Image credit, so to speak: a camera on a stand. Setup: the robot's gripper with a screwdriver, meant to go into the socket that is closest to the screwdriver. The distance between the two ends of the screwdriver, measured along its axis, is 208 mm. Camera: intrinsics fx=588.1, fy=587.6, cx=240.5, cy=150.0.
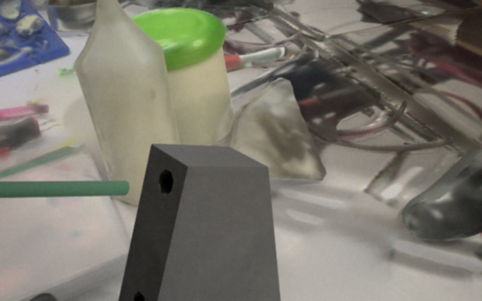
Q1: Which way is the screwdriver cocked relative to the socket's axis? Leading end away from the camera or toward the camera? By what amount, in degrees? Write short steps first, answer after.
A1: If it were straight, the screwdriver would be seen about 59° from end-on
It's seen about 52° from end-on
Its back end leans 59 - 52 = 7° toward the camera, so its leading end points away from the camera
Answer: 7 degrees away
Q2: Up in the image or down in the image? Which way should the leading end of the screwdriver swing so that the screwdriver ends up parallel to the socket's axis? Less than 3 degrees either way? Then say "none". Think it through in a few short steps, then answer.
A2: Leading end at [125, 188]
30 mm back along its center line: [50, 188]
If it were straight, that would be at [44, 189]
The difference has a component of 1.2 px up in the image
At about 3.14 px/mm, that's 1.2 / 3.14 = 0.4 mm
Its back end leans asin(0.4 / 30) = 1° that way, so its leading end points down in the image
Answer: none
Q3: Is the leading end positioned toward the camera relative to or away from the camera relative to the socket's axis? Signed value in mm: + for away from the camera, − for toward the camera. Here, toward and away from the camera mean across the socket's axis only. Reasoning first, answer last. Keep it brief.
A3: Leading end at [125, 188], socket at [165, 182]
Gap along the axis ≈ 16.9 mm
Pushed straight in, it lands at [165, 187]
Its miss has a component of 0.3 px away from the camera
Scale that way ≈ 1.52 px/mm
Offset = 0.3 / 1.52 = 0.2 mm
Answer: +0.2
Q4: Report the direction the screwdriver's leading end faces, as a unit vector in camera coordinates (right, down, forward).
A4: [0.65, 0.04, 0.76]
